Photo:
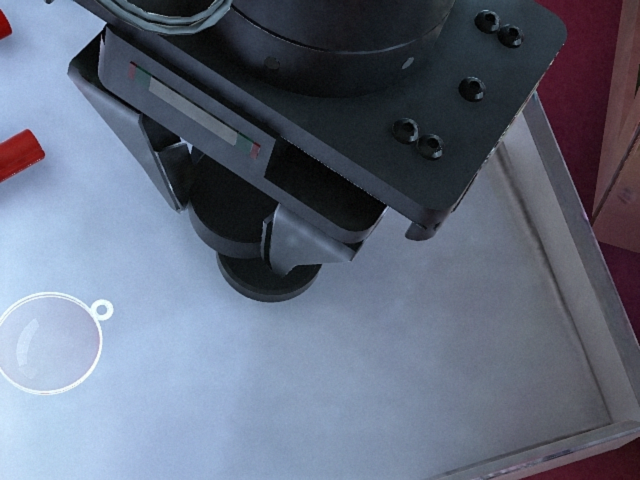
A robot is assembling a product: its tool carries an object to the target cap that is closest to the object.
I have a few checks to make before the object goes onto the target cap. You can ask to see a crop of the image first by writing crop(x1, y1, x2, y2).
crop(80, 110, 410, 440)
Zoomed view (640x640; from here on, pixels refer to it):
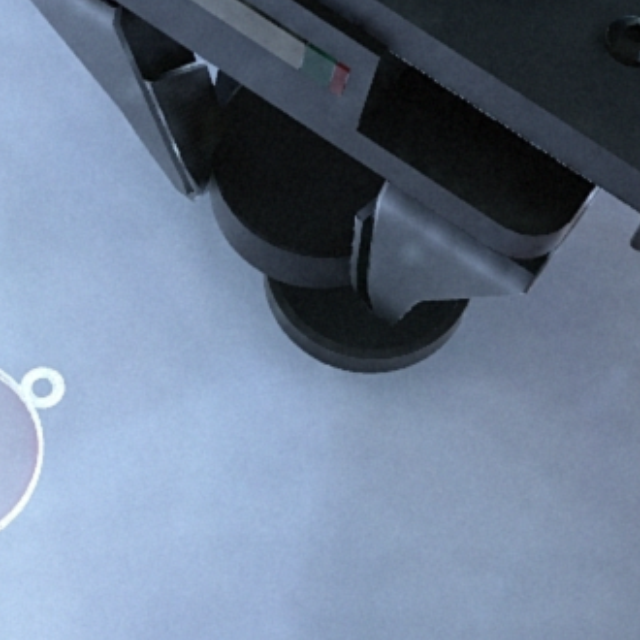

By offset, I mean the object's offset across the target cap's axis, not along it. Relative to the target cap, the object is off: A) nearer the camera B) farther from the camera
B

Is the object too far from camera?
Yes

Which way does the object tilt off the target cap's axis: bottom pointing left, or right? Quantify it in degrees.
left, 1°

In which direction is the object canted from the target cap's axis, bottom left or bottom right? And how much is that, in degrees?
left, 1°
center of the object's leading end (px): x=317, y=188
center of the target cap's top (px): x=371, y=257
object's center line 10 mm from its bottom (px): x=322, y=160
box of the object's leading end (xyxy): [209, 90, 425, 289]
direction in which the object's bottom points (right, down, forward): [-0.12, 0.36, 0.92]
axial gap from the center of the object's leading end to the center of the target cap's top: 6.5 mm
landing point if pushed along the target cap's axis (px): x=315, y=205
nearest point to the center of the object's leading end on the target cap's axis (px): x=375, y=240
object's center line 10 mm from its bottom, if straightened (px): x=322, y=160
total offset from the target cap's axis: 11.5 mm
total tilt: 1°
